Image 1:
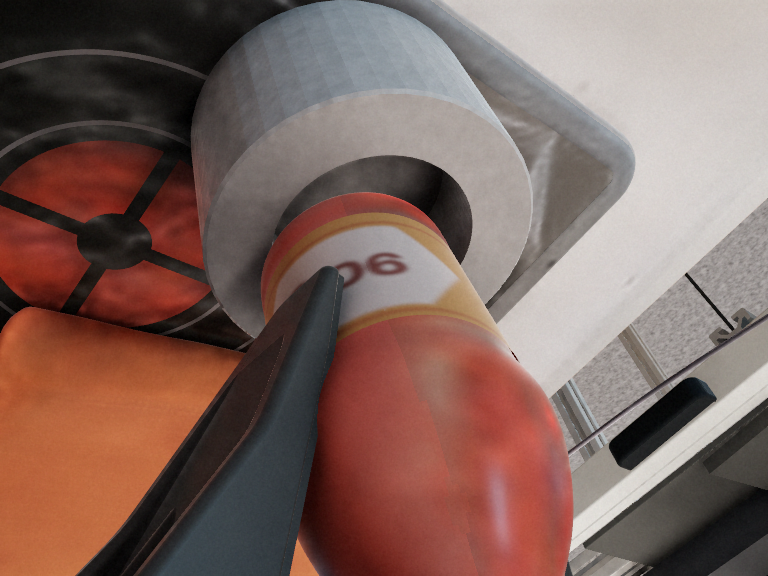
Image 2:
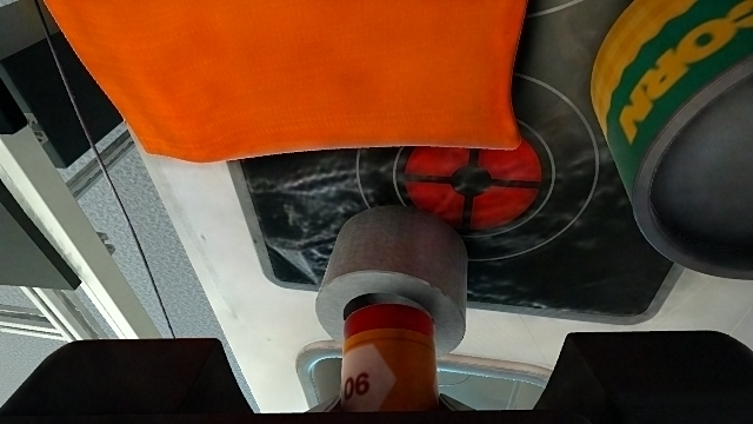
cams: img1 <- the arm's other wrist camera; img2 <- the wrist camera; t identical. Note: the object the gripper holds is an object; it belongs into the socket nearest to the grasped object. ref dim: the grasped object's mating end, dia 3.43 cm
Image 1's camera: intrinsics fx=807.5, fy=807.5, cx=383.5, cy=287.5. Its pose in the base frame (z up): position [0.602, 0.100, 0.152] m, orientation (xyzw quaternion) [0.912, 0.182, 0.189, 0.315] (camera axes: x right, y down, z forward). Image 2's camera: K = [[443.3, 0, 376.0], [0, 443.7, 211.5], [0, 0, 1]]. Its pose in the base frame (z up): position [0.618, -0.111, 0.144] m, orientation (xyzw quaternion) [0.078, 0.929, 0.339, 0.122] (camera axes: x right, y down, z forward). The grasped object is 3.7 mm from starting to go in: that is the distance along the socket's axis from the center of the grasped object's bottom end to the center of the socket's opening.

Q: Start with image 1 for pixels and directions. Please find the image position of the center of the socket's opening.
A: (374, 244)
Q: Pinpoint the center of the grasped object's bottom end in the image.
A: (356, 277)
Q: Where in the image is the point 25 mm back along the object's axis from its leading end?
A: (383, 353)
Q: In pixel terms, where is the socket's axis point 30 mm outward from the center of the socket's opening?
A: (418, 363)
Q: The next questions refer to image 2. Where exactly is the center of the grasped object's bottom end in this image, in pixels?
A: (388, 322)
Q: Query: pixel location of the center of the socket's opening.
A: (388, 322)
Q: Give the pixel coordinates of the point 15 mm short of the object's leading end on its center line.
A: (389, 360)
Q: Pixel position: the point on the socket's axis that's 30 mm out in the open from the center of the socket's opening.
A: (375, 394)
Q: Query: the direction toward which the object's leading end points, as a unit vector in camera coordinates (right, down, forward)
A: [0.00, -0.76, 0.65]
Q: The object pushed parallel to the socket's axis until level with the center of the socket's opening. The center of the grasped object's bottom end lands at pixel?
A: (390, 314)
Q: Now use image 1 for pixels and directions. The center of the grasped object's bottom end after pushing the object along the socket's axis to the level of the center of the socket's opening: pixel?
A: (352, 264)
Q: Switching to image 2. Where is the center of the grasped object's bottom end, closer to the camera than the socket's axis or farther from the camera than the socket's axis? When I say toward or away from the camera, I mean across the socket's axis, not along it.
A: closer
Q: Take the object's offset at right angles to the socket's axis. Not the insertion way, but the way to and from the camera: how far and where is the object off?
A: 5.7 mm too close to the camera
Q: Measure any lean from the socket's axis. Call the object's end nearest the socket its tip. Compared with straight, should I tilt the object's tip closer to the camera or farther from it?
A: Farther from the camera.
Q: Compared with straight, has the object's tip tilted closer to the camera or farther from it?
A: Closer to the camera.
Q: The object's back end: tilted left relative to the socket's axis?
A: no
